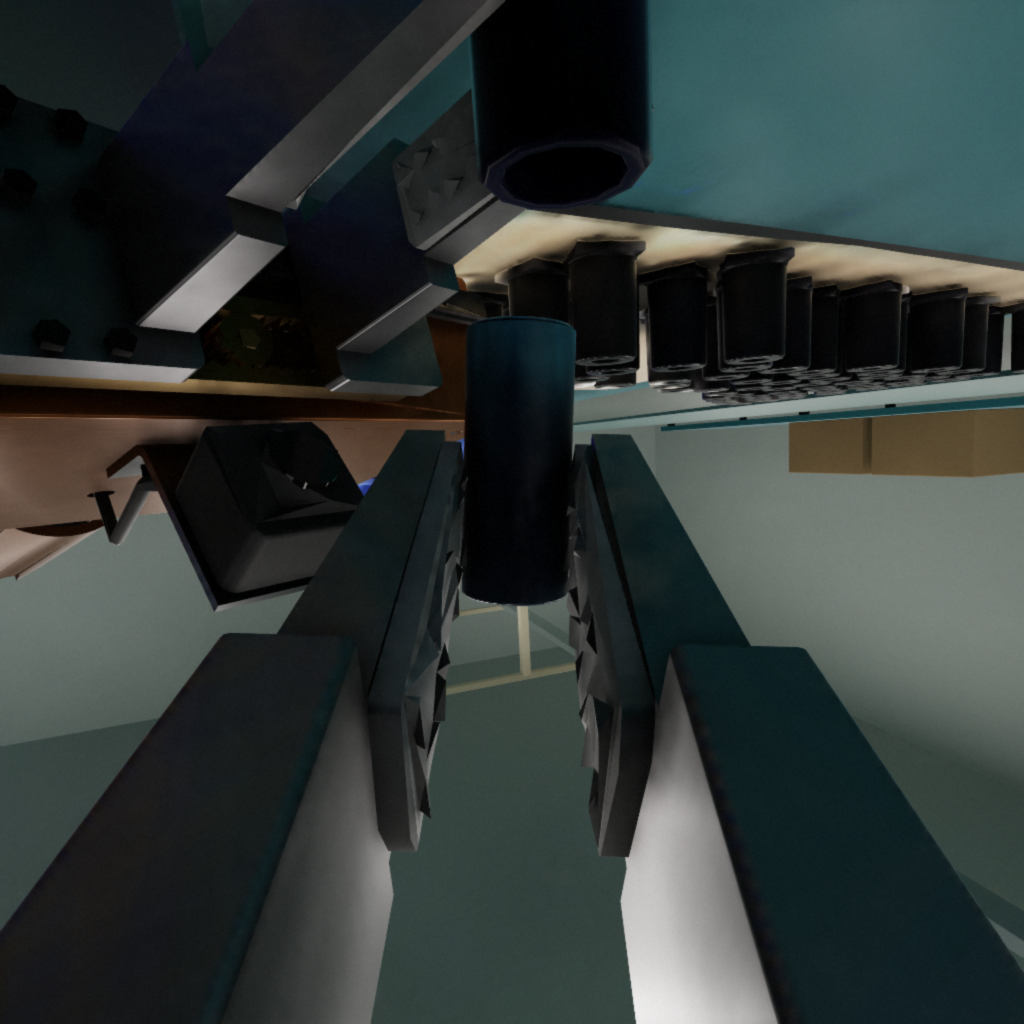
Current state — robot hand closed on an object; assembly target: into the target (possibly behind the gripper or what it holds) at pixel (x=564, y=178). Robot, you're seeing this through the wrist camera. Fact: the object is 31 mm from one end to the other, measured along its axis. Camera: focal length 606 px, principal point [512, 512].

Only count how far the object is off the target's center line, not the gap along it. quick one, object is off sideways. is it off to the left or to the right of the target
to the left

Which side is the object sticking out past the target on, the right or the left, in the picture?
left

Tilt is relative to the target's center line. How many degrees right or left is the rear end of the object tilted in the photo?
4° left.
